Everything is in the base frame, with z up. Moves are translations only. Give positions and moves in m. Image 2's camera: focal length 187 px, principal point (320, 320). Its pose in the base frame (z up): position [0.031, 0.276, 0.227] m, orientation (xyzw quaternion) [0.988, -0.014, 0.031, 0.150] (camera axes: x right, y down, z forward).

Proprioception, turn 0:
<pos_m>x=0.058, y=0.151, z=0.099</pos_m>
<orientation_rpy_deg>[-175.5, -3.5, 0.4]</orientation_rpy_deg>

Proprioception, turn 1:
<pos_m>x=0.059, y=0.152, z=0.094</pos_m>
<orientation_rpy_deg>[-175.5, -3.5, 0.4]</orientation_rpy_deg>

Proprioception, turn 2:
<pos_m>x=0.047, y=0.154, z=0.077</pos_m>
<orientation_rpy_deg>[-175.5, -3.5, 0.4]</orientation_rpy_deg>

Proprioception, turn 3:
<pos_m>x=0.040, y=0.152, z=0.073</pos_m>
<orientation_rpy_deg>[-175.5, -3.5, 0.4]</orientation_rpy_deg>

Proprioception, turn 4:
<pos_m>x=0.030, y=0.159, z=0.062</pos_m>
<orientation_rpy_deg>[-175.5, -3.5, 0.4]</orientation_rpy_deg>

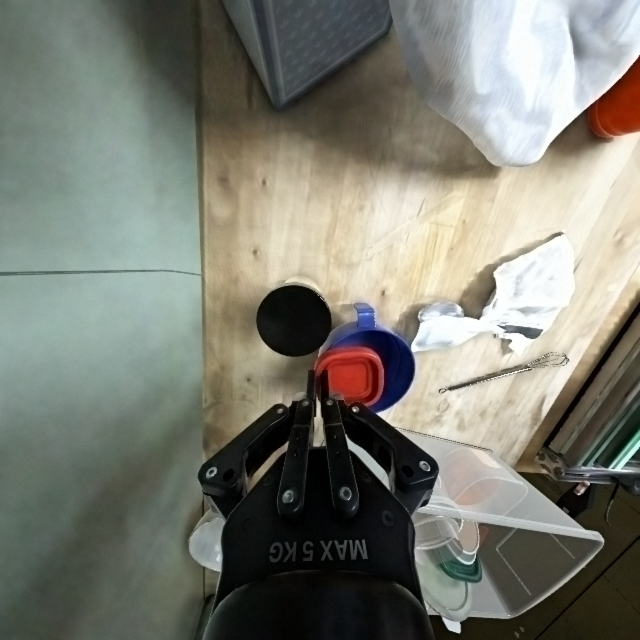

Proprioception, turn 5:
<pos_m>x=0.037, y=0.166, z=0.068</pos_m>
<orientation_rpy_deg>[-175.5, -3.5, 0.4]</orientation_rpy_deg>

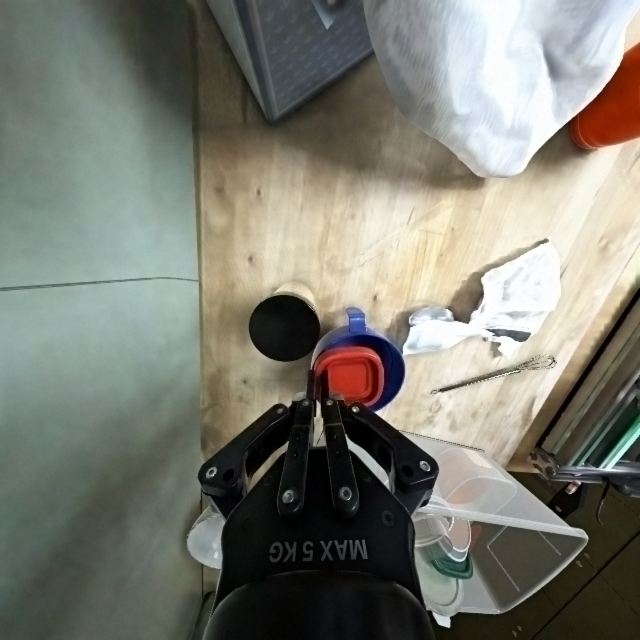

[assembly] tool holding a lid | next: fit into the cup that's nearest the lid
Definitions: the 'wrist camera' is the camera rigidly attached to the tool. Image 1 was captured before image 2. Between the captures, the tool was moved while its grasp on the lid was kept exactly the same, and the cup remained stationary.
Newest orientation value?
[-175.5, -3.5, 0.4]
